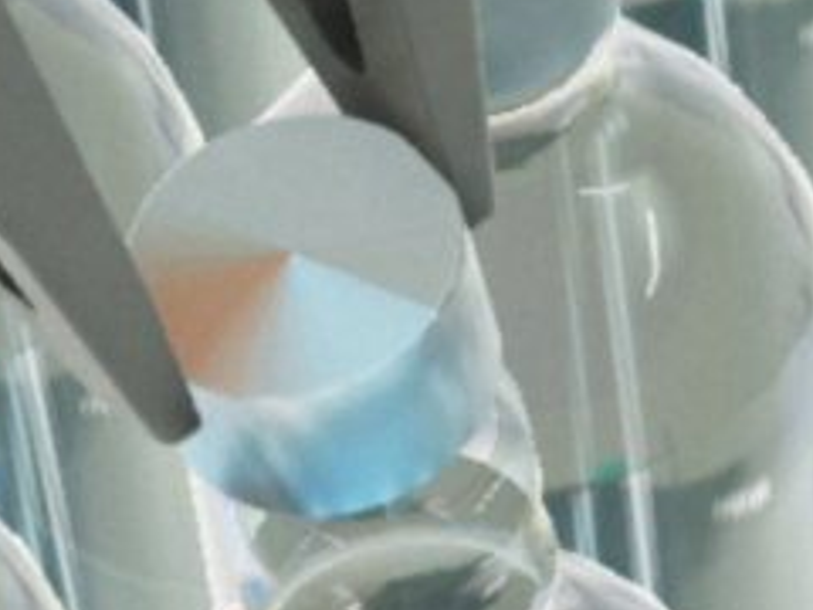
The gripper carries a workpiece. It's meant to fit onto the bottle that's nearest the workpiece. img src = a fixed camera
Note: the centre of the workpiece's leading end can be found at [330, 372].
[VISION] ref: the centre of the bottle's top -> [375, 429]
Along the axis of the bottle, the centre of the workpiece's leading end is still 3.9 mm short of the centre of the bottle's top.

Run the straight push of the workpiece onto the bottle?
Not yet. Tilt the workpiece's back end 5 degrees right and 9 degrees away from the camera, pivoting on its leading end. Move the workpiece 2.9 mm right and 3.4 mm toward the camera. Then push it straight on.
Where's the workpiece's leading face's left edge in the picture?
[162, 408]
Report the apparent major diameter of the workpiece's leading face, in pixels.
345 px
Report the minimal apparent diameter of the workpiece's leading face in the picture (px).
277 px
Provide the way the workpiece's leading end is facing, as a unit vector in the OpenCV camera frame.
[0.20, 0.54, 0.81]
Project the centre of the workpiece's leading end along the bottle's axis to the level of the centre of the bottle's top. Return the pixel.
[336, 405]
